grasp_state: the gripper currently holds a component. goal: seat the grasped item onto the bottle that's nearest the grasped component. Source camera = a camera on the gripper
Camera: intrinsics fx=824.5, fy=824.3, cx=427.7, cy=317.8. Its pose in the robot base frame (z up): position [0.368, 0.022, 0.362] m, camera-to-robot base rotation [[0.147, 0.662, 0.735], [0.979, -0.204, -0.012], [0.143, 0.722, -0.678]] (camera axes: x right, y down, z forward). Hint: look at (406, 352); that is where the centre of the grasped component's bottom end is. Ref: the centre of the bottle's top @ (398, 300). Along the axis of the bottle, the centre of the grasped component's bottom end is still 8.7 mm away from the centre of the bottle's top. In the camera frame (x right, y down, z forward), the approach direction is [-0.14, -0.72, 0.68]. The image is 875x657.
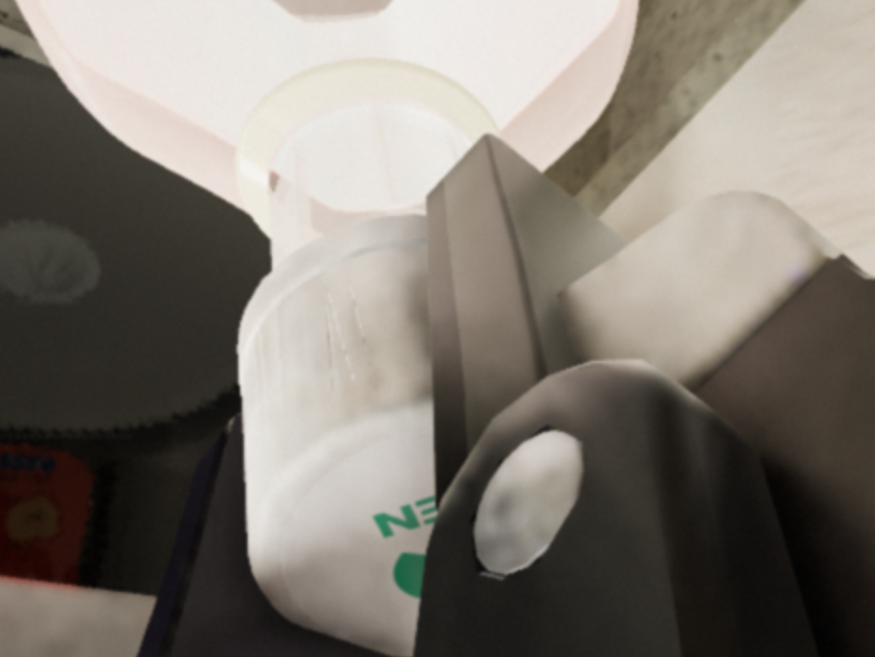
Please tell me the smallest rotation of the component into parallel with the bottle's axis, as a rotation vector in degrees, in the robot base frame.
[2, 9, 0]
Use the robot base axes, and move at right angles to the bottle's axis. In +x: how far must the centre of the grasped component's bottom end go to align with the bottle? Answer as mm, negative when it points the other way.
1.7
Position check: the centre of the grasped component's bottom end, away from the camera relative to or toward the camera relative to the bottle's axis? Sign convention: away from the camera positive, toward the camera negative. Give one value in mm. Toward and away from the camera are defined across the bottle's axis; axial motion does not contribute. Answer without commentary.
-1.7
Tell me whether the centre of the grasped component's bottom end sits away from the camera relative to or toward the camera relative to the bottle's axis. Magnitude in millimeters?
1.7 mm toward
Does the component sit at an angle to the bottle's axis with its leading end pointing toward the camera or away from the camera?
away
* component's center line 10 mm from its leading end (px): (422, 427)
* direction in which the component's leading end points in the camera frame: [-0.16, -0.60, 0.78]
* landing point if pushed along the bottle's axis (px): (395, 288)
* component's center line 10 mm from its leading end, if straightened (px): (420, 439)
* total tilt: 9°
